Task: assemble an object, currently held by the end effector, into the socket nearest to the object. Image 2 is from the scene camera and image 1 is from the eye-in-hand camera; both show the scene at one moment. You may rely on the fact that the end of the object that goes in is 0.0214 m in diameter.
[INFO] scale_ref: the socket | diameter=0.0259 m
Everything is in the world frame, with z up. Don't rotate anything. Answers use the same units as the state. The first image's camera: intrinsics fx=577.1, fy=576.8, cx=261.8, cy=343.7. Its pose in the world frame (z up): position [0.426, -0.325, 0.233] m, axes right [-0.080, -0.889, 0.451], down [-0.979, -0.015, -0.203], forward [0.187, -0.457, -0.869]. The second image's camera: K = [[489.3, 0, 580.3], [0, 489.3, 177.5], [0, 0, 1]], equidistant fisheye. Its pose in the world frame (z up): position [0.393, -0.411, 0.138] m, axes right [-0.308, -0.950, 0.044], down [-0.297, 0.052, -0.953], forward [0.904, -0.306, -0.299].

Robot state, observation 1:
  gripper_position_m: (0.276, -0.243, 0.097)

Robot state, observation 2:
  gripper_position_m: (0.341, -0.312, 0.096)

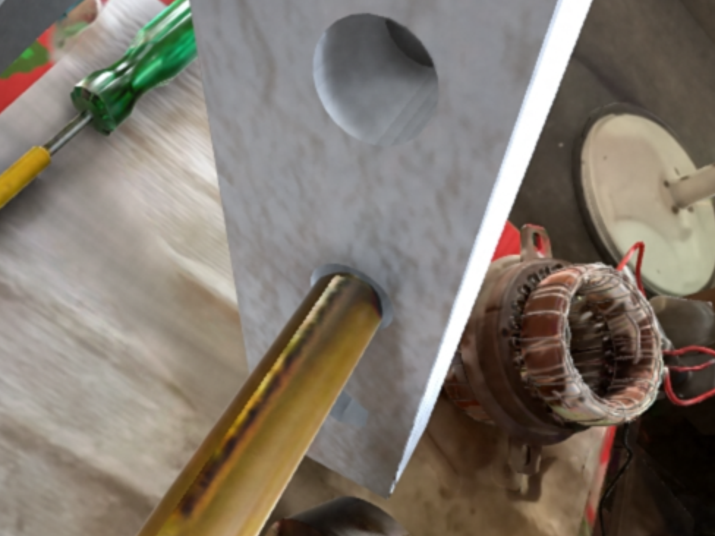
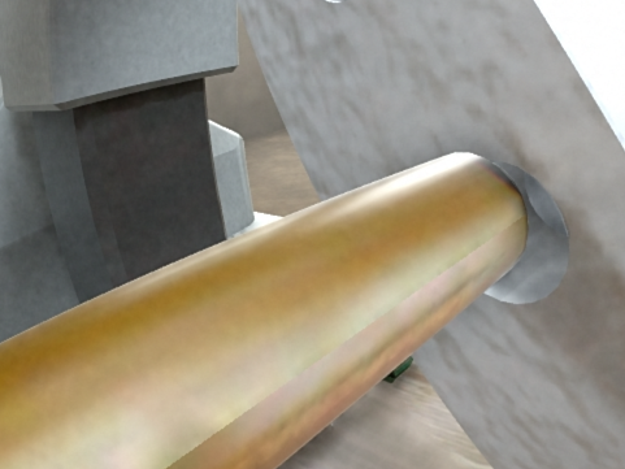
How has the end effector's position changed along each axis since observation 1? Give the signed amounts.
(0.065, -0.069, -0.001)
